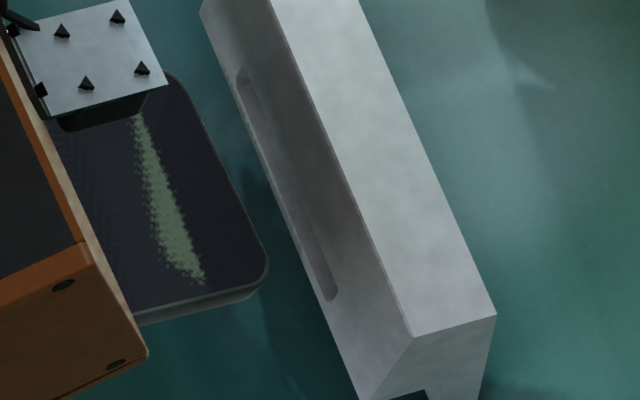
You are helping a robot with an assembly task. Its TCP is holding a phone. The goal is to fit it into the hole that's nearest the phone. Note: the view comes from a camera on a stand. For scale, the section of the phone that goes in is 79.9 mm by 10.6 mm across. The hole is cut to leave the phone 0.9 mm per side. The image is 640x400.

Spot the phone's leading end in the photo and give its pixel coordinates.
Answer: (220, 177)
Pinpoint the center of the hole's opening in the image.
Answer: (285, 183)
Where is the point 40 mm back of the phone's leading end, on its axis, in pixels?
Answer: (114, 200)
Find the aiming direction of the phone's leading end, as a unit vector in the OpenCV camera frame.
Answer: [0.78, -0.18, 0.61]
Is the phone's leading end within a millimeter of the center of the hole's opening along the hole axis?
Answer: No
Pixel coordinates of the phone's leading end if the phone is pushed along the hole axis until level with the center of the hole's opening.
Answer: (271, 165)
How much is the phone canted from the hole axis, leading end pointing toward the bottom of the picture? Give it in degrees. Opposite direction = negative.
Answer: +1
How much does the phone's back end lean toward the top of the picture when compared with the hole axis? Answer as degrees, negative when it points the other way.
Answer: +1
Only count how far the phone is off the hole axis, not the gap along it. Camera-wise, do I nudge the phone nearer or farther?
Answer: nearer
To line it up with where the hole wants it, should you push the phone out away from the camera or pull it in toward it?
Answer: Pull in
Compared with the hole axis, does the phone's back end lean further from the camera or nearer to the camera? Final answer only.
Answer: Nearer
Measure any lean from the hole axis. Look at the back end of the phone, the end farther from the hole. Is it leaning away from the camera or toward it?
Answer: Toward it
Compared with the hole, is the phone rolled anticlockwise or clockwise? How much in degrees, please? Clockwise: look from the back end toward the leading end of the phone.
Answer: Clockwise, 1 degree
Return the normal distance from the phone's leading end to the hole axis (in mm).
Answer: 10 mm
